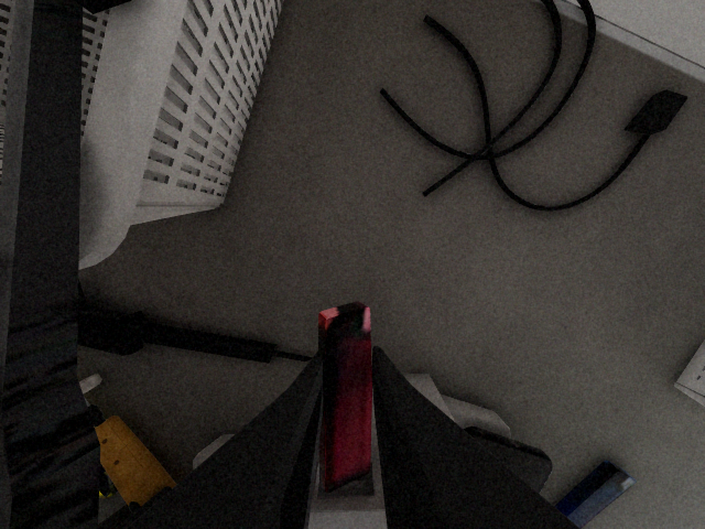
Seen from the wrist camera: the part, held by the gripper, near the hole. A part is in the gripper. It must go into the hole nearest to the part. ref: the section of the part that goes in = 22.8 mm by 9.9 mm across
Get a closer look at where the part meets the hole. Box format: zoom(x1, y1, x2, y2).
zoom(200, 279, 450, 529)
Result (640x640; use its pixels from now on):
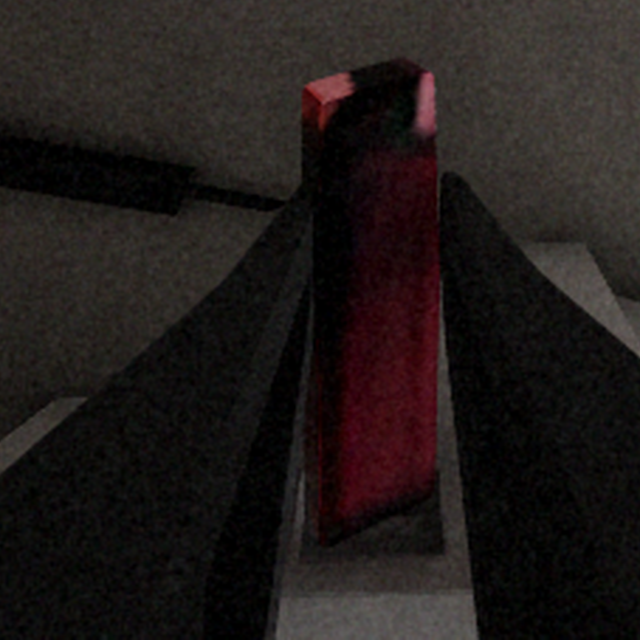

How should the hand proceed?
Turn the part 25° clockwise, as seen from its tail end. Then guide it straight in.

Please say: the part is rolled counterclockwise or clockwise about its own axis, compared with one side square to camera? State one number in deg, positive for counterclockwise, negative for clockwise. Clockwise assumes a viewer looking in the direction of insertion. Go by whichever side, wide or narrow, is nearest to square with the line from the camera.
22

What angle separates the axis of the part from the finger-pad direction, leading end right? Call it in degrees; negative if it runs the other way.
1

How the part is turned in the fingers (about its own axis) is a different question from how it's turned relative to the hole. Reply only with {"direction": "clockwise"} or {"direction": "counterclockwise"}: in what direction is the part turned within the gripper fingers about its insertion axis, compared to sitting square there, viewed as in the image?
{"direction": "counterclockwise"}

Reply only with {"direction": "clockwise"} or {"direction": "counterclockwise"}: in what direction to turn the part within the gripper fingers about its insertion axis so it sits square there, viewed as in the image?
{"direction": "clockwise"}
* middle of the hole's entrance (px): (370, 510)
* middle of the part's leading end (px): (369, 500)
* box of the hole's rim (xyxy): [289, 468, 449, 557]
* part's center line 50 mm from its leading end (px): (365, 251)
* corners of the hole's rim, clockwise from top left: (301, 470), (441, 468), (449, 555), (289, 557)
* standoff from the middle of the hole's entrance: 5 mm
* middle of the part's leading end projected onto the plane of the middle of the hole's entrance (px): (370, 521)
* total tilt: 0°
